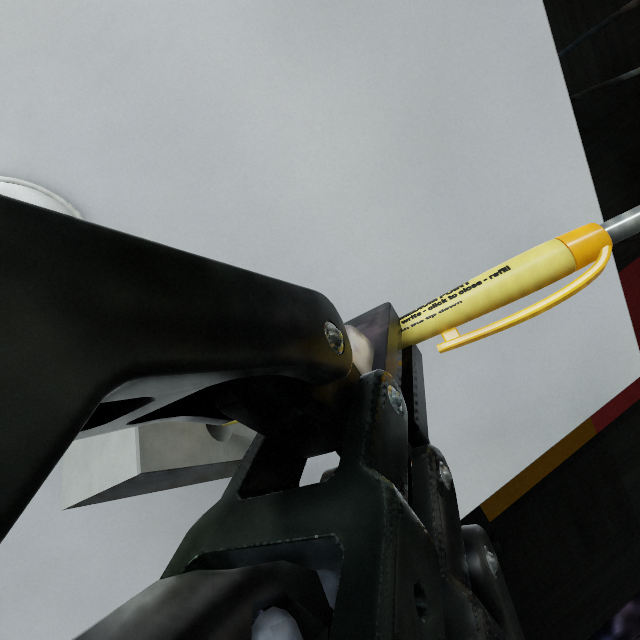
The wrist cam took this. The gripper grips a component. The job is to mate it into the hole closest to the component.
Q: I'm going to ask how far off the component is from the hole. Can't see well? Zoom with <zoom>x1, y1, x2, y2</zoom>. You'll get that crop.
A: <zoom>160, 380, 260, 480</zoom>
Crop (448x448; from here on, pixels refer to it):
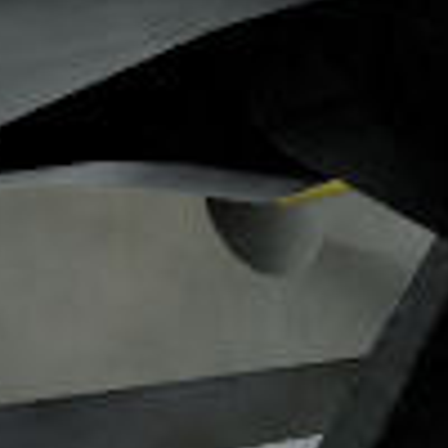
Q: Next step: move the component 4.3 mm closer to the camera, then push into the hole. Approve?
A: Not yet. That move goes the wrong way. Shift the component 4.3 mm farther from the camera. Then guide it straight in.
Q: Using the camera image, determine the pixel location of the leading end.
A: (277, 183)
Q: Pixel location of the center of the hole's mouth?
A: (266, 188)
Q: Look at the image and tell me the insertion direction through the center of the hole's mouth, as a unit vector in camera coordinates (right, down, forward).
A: [-0.84, 0.46, 0.30]
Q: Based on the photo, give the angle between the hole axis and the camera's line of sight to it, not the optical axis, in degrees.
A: 50°
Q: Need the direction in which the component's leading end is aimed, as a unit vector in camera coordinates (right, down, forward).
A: [-0.83, 0.46, 0.32]
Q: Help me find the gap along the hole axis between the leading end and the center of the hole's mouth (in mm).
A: 4.8 mm
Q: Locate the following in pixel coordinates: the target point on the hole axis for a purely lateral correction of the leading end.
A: (308, 168)
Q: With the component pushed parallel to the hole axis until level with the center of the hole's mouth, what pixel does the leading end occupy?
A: (235, 204)
